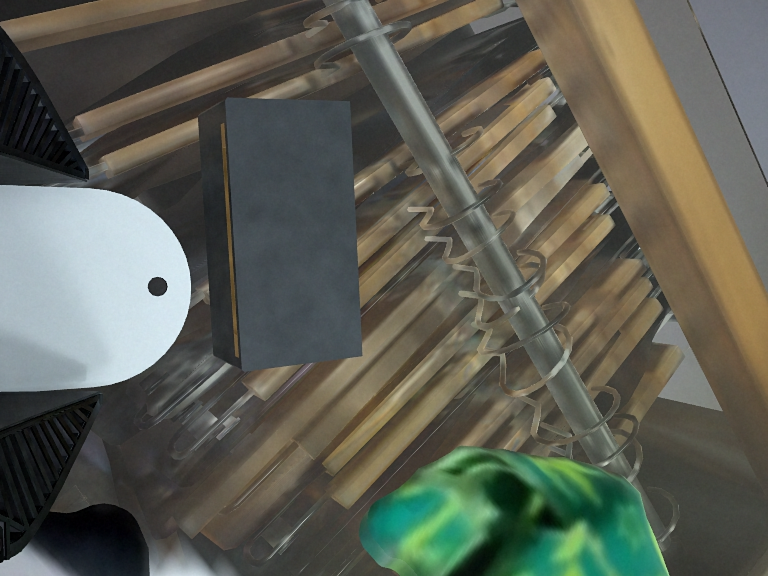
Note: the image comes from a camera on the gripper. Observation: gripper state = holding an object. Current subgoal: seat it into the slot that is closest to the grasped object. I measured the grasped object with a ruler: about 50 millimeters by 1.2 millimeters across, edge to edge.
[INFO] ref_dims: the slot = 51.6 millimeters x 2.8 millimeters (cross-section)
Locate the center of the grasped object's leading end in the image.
(190, 286)

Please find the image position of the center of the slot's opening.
(229, 241)

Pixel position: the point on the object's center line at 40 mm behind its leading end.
(26, 288)

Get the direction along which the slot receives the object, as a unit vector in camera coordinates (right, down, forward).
[0.89, -0.08, 0.45]

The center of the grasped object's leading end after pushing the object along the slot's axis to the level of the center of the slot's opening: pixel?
(235, 282)

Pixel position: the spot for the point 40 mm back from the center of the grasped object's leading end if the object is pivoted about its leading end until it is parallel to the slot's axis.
(26, 298)

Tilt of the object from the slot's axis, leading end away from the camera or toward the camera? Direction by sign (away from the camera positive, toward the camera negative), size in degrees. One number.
1

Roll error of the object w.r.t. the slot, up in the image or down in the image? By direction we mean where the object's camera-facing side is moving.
up

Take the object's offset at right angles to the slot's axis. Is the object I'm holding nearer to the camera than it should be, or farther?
It's nearer than it should be.

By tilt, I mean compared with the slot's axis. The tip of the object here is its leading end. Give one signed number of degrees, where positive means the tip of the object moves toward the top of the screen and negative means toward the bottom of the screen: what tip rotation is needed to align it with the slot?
3

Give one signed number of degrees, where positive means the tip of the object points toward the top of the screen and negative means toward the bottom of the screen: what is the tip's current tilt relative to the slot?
-3

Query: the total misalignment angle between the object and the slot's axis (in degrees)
4°
